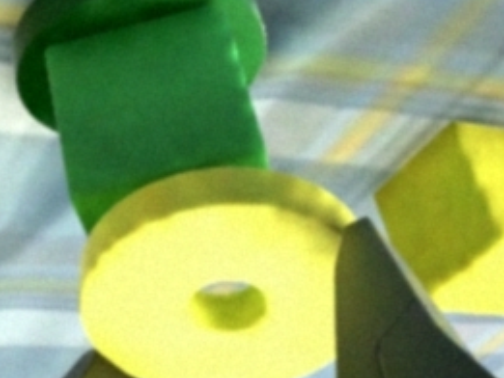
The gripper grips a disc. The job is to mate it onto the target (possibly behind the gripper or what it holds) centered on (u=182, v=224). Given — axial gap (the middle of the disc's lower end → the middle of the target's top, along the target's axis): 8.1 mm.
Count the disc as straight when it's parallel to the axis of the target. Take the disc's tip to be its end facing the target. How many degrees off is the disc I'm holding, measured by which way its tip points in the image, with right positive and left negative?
6°
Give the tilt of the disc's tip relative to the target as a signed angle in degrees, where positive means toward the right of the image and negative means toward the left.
+6°
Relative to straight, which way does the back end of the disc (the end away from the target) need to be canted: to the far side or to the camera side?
Far side
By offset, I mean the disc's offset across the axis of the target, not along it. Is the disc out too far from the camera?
Yes
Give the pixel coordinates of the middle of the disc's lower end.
(222, 267)
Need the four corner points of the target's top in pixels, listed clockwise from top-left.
(67, 201), (268, 150), (283, 244), (108, 288)
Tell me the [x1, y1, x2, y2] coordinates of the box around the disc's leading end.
[80, 164, 366, 354]
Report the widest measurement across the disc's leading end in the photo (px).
287
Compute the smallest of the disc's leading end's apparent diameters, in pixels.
188
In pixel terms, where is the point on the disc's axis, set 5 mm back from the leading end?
(225, 293)
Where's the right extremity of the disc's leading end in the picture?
(366, 246)
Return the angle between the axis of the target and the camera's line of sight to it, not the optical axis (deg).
61
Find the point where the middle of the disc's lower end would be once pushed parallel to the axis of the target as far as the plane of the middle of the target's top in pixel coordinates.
(211, 222)
